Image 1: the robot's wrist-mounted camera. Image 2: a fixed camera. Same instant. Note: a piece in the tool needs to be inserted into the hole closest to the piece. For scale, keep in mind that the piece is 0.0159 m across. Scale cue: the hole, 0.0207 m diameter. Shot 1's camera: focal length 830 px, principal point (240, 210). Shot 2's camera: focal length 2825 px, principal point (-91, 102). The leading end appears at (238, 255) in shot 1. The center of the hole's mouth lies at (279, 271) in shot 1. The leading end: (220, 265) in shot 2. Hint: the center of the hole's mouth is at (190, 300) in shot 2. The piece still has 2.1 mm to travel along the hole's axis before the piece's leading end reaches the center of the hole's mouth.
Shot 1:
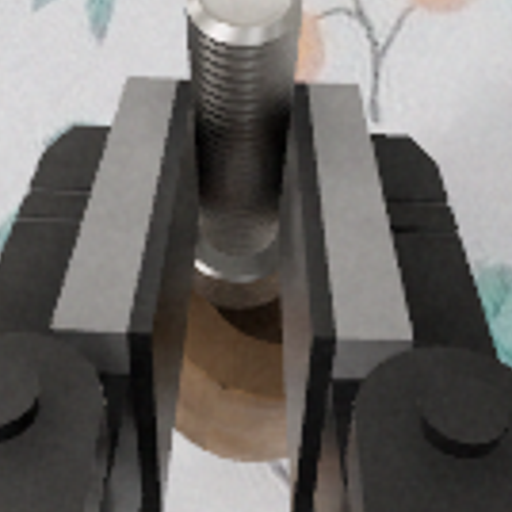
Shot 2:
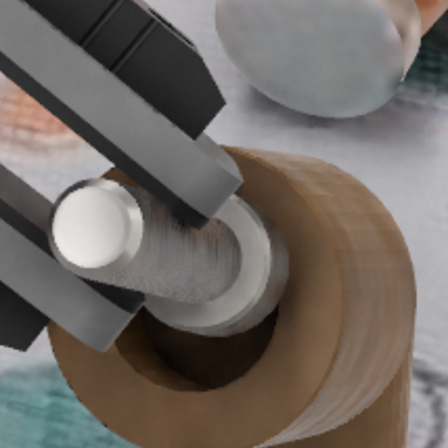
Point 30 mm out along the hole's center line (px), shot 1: (320, 148)
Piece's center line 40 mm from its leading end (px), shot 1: (242, 65)
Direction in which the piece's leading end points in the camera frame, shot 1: [-0.01, 0.48, 0.88]
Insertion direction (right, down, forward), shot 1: [-0.10, 0.49, 0.87]
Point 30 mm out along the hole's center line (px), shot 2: (101, 305)
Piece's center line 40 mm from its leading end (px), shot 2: (120, 235)
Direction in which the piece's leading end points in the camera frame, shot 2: [0.35, 0.13, 0.93]
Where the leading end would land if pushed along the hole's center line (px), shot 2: (226, 265)
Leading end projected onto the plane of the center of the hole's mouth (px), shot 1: (237, 262)

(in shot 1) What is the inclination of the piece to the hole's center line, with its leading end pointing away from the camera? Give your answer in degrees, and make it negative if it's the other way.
2.0

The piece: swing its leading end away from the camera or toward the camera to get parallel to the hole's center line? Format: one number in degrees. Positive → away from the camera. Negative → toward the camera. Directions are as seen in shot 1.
-2.0

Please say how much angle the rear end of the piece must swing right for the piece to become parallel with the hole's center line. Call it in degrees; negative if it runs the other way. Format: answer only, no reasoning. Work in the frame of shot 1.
4.9

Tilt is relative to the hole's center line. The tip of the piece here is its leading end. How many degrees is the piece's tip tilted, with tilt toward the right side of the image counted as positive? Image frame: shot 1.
4.9°

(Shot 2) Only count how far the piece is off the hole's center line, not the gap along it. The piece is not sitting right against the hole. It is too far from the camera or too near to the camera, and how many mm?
Too near to the camera, by 4.4 mm.

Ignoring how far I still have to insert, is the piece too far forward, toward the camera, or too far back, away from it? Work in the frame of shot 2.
It's too far forward.
